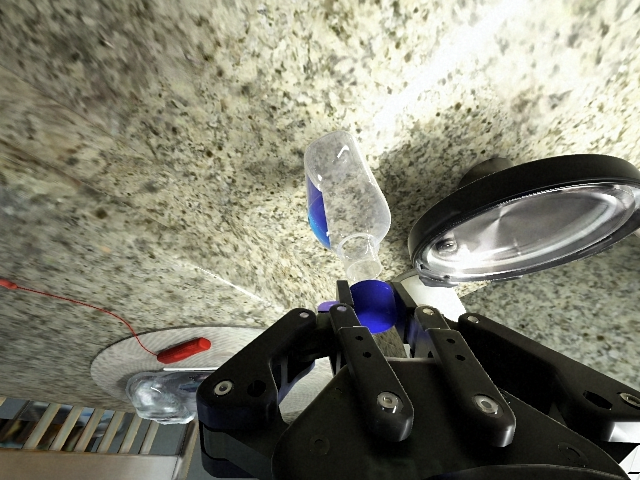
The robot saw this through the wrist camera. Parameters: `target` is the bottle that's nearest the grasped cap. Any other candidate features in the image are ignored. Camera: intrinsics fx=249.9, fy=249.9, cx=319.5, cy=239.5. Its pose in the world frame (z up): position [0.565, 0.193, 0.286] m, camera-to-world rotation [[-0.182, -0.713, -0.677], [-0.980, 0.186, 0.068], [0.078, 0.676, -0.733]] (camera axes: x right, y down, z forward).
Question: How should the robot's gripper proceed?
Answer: Tilt the grasped cap's back end 5 degrees right and 4 degrees to the far side, pivoting on its leading end. Shift the grasped cap 0.6 mm right and 2.1 mm to the near side. Then guide it straight on.

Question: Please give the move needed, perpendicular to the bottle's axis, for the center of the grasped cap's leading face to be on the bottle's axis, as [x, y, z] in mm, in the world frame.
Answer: [2.1, -0.4, 0.0]

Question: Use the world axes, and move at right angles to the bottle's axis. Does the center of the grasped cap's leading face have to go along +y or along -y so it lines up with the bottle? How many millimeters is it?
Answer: -y, 0.4 mm

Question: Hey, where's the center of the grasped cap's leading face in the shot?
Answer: (369, 294)

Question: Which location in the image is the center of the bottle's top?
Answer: (363, 271)

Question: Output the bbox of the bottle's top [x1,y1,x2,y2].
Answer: [345, 258, 381, 282]

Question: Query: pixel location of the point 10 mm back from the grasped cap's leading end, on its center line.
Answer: (371, 308)

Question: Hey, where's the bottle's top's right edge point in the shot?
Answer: (382, 266)

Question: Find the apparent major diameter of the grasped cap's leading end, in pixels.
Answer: 47 px

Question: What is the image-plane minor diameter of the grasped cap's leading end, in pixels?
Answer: 29 px

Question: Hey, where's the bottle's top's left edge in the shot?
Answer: (345, 275)

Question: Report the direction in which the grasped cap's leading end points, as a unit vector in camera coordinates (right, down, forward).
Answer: [0.03, -0.64, 0.76]

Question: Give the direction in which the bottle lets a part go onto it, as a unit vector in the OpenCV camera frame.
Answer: [-0.08, -0.68, 0.73]

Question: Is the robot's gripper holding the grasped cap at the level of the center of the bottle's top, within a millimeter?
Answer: No

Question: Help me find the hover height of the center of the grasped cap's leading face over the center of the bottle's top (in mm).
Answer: 18.0 mm

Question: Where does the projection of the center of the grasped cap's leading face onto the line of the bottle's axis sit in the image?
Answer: (369, 292)

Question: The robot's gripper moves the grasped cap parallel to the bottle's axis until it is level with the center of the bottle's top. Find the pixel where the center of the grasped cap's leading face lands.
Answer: (363, 273)

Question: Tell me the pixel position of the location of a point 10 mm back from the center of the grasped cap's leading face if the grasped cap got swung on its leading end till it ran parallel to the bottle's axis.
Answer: (372, 308)

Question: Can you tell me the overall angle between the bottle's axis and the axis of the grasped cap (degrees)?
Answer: 7 degrees
